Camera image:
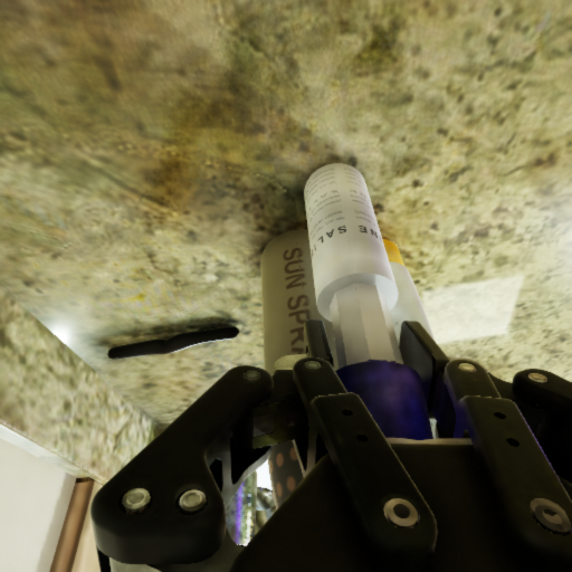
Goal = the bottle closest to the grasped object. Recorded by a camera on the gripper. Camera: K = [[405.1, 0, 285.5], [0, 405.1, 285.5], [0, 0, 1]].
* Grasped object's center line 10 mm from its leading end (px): (374, 411)
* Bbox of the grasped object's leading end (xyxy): [323, 360, 420, 405]
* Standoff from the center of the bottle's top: 0.0032 m
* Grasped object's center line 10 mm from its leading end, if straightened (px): (376, 410)
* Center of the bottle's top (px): (372, 376)
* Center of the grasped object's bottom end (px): (371, 385)
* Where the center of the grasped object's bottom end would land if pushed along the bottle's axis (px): (369, 377)
